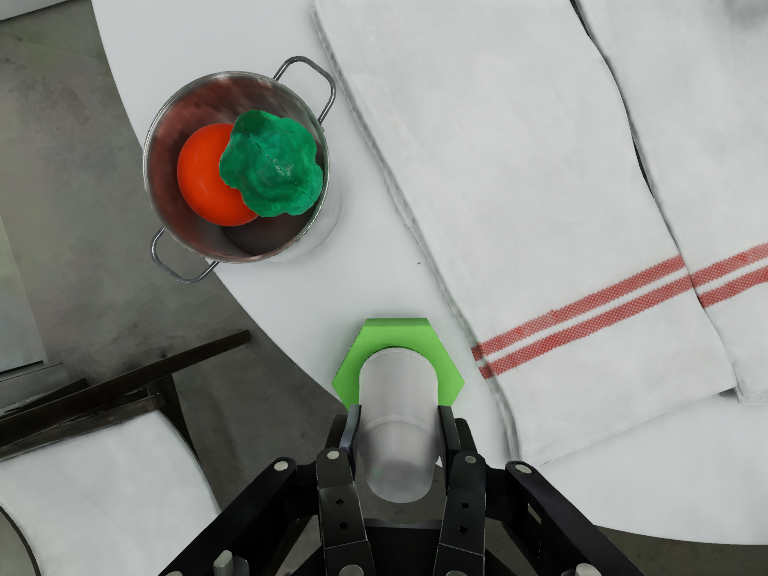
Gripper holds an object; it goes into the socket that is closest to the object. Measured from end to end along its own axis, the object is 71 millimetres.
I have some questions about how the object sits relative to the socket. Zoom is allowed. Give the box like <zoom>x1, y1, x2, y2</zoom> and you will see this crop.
<zoom>280, 280, 520, 520</zoom>
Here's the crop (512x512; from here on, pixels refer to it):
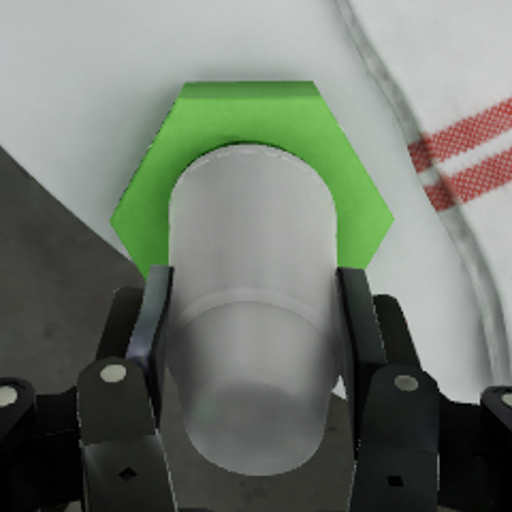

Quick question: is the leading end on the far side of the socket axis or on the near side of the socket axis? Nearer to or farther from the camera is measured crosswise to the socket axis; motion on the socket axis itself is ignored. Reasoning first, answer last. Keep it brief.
Leading end at [252, 216], socket at [251, 220]
Gap along the axis ≈ 7.4 mm
Pushed straight in, it lands at [252, 207]
Its miss has a component of 13.0 px to the near side
Scale that way ≈ 3.48 px/mm
Offset = 13.0 / 3.48 = 3.7 mm
Final answer: Near side

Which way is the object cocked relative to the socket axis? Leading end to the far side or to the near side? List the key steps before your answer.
Leading end at [252, 216]
50 mm back along its center line: [253, 345]
If it were straight, that would be at [254, 289]
The difference has a component of 59.0 px to the far side
At about 4.56 px/mm, that's 59.0 / 4.56 = 12.9 mm
Its rear end leans asin(12.9 / 50) = 15° that way, so its leading end points to the near side
Final answer: Near side

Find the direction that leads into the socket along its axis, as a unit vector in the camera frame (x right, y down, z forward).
[0.03, -0.07, 1.00]

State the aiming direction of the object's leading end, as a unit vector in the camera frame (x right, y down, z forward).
[0.03, -0.32, 0.95]

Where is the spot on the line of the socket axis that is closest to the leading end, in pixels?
[251, 229]
